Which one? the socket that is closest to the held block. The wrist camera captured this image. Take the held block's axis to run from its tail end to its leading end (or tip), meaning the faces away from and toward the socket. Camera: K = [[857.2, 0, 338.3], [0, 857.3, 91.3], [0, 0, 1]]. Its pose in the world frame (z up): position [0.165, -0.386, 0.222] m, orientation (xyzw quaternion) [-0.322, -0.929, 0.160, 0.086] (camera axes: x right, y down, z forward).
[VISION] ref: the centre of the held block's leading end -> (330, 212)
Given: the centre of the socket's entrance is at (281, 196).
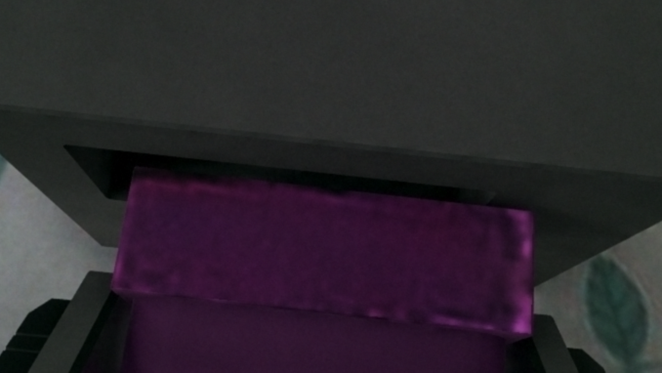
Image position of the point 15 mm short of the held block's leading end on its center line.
(321, 300)

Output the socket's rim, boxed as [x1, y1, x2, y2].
[60, 144, 498, 237]

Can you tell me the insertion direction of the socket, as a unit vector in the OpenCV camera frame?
[0.10, -0.93, 0.36]

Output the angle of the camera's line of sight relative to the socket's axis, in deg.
76.4

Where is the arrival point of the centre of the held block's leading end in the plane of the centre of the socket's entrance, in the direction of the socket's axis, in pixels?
(331, 203)

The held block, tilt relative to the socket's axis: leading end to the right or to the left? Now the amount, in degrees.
0.1° right

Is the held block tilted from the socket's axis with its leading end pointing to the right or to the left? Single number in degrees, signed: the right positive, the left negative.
+0.1

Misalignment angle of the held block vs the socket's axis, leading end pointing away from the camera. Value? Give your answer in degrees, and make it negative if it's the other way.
+1.1

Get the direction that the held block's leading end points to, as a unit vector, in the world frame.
[-0.70, -0.71, -0.02]

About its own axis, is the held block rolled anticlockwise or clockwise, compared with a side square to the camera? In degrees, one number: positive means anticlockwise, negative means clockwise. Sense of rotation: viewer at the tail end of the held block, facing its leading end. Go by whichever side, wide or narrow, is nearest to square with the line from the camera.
-2.1

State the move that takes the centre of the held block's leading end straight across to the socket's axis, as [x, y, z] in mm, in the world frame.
[6.2, -6.1, 1.5]

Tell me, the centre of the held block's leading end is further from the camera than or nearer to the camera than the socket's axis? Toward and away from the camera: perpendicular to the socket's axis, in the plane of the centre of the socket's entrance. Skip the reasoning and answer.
Further

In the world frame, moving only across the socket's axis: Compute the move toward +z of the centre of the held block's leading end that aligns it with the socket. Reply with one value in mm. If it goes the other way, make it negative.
+1.5

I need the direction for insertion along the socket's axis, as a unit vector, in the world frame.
[-0.70, -0.71, 0.00]
